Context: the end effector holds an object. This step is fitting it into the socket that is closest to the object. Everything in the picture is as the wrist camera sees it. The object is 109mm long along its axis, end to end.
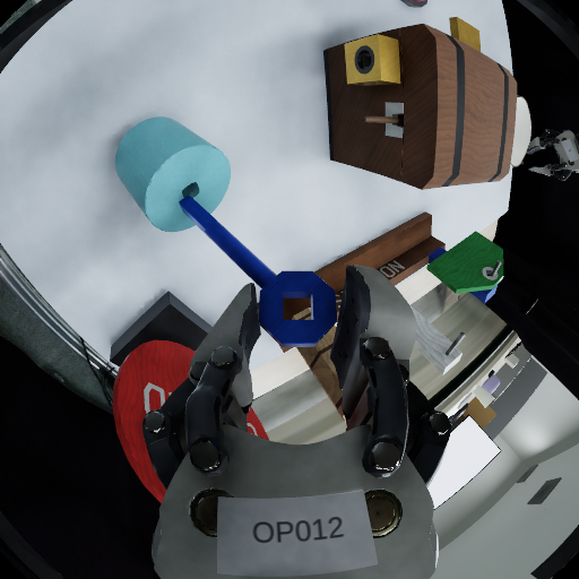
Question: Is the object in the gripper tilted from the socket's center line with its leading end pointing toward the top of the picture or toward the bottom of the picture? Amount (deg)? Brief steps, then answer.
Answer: Leading end at (184, 201)
50 mm back along its center line: (236, 251)
If it were straight, that would be at (234, 253)
The difference has a component of 3.1 px toward the top of the picture
At about 2.01 px/mm, that's 3.1 / 2.01 = 1.5 mm
Its rear end leans asin(1.5 / 50) = 2° that way, so its leading end points toward the bottom of the picture
Final answer: Down, 2°
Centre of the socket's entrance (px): (191, 191)
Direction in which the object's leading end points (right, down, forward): [-0.71, -0.65, 0.26]
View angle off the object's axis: 46°
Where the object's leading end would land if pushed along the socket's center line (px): (182, 199)
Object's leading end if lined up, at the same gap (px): (193, 193)
